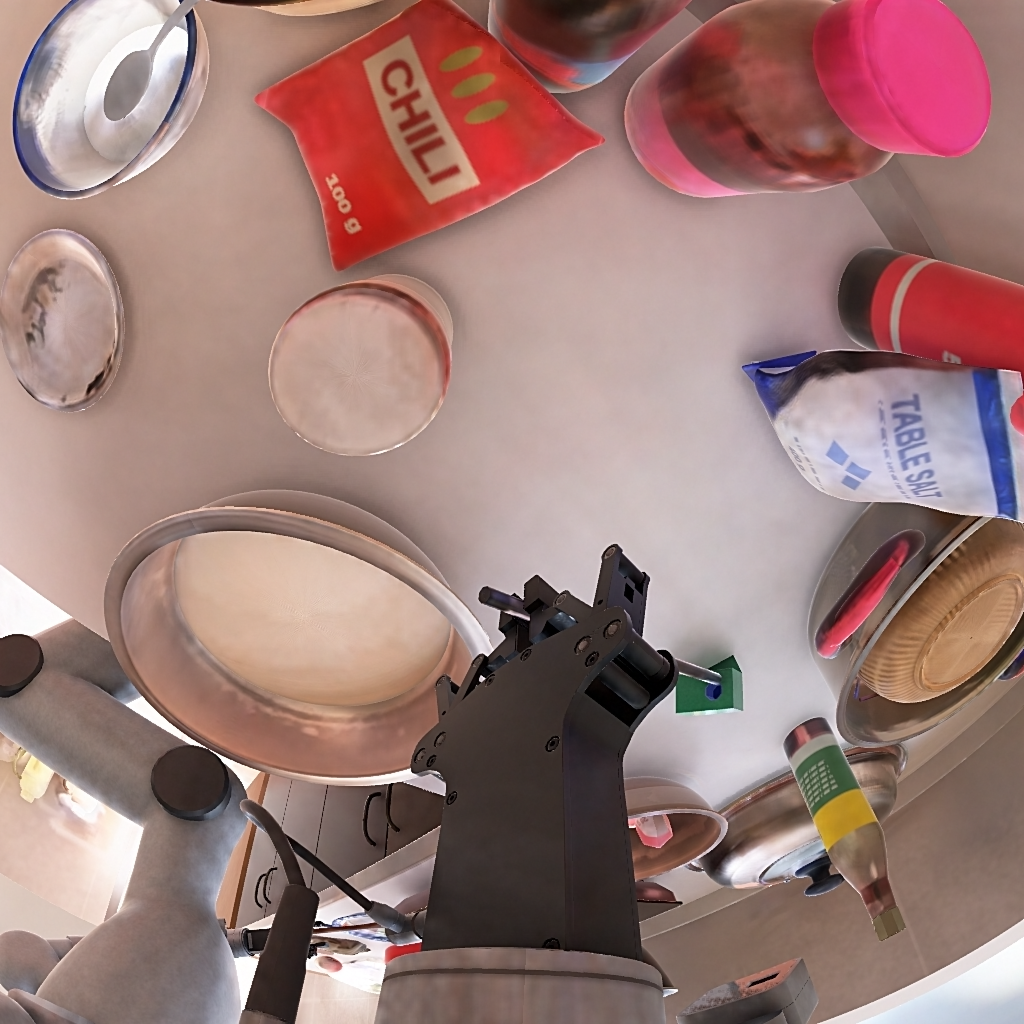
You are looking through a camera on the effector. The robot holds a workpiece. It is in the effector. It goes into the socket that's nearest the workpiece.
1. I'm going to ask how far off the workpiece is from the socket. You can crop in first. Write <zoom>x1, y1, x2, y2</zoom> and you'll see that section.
<zoom>660, 640, 760, 740</zoom>
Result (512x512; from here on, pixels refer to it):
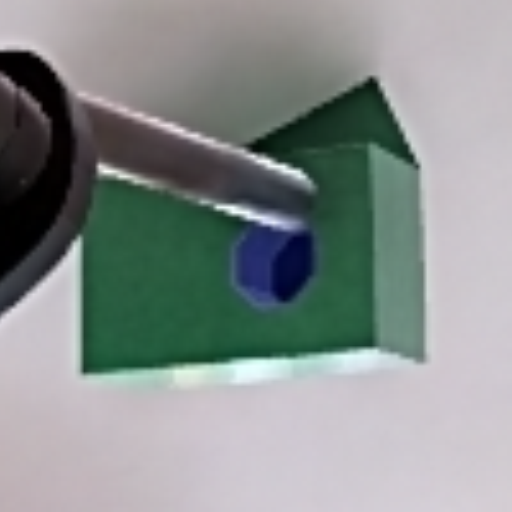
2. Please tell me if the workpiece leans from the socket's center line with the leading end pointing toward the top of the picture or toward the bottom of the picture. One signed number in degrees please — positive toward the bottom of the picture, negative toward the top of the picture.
-2
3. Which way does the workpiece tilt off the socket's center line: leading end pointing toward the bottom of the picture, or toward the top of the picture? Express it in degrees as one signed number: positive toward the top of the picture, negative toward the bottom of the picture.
2
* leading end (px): [292, 200]
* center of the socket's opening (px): [275, 259]
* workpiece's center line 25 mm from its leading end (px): [235, 181]
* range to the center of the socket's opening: 39.9 cm
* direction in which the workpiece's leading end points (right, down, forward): [0.64, 0.37, 0.67]
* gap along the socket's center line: 0.4 mm
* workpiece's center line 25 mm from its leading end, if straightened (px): [236, 175]
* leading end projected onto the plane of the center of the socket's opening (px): [293, 200]
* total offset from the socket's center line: 8.8 mm
